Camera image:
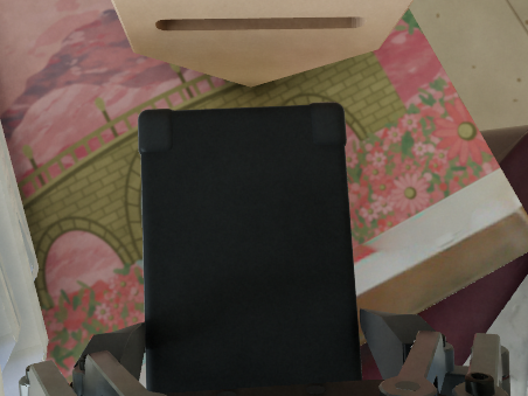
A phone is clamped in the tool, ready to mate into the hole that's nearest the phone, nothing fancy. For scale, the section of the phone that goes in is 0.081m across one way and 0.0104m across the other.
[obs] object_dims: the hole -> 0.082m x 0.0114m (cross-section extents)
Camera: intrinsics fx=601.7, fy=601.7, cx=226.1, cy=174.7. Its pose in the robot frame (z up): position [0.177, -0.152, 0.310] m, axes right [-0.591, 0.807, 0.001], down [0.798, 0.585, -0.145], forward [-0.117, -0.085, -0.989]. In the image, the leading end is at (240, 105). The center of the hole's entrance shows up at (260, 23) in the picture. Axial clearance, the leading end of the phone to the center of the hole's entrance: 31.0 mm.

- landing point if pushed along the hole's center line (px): (239, 30)
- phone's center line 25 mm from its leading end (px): (243, 168)
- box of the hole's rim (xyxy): [153, 16, 369, 30]
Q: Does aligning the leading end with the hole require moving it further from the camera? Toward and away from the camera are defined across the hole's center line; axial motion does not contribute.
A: no
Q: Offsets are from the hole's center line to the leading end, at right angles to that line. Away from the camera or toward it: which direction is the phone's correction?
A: Toward the camera.
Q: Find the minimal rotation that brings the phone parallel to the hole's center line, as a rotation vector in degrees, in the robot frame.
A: [0, 0, -2]
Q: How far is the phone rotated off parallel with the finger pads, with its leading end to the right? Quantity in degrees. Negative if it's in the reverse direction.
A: 0.9
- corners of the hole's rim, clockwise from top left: (153, 19), (369, 16), (362, 28), (156, 30)
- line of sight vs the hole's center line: 67.6 degrees
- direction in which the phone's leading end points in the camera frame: [-0.05, -0.99, 0.15]
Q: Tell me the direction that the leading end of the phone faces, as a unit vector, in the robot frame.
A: [-0.78, -0.63, -0.01]
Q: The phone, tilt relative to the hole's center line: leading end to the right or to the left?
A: left
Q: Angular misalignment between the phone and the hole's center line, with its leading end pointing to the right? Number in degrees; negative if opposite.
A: -1.8
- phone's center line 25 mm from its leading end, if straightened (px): (241, 168)
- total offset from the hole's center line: 10.6 mm
